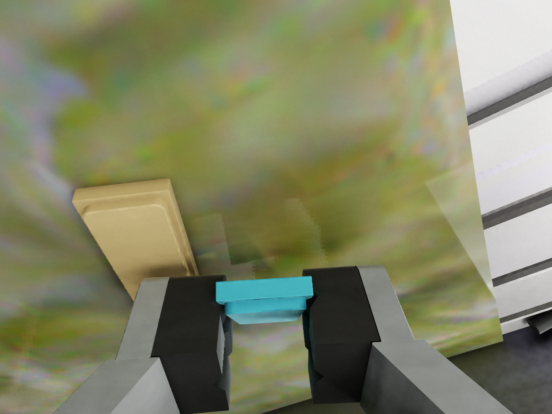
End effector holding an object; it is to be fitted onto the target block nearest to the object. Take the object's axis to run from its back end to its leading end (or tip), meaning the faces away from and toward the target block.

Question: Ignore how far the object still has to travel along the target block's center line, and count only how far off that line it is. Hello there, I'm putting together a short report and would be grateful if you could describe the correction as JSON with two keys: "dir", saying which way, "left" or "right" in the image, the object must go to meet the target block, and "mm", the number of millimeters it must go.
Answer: {"dir": "left", "mm": 22.3}

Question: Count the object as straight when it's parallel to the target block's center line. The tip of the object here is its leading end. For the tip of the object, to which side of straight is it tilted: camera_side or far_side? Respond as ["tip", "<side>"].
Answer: ["tip", "camera_side"]

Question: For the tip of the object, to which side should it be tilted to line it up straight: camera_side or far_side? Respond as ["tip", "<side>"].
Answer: ["tip", "far_side"]

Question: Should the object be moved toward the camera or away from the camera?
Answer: away from the camera

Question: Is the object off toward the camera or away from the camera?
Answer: toward the camera
